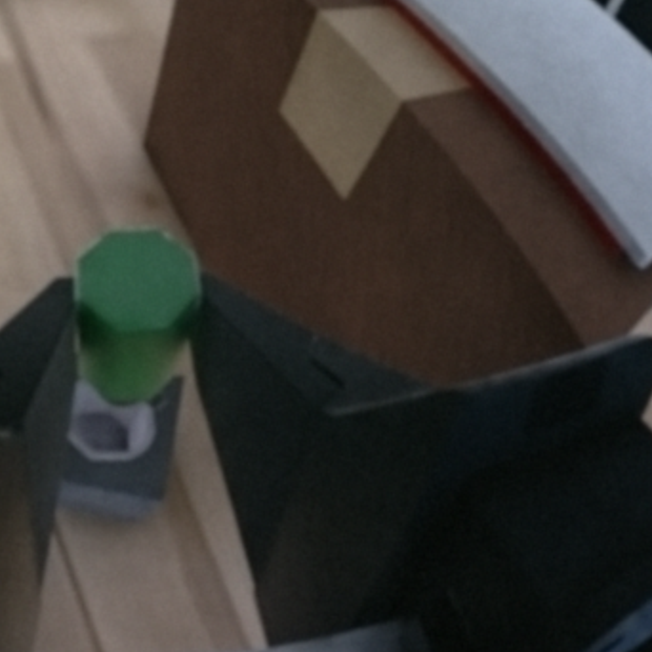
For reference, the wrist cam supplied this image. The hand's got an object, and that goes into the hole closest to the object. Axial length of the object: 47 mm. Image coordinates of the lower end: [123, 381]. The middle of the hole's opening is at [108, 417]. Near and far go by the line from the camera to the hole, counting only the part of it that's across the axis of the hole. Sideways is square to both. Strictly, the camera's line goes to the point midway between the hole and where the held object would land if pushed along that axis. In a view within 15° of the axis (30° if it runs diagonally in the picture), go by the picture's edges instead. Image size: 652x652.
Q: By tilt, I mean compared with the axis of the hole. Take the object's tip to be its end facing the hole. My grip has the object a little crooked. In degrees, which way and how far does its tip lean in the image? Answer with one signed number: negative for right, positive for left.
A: -6°
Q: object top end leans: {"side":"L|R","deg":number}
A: {"side":"L","deg":6}
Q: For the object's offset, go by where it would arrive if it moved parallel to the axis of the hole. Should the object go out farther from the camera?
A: Yes
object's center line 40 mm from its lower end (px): [135, 296]
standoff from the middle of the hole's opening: 31.3 mm
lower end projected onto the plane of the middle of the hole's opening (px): [105, 421]
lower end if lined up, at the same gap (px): [127, 375]
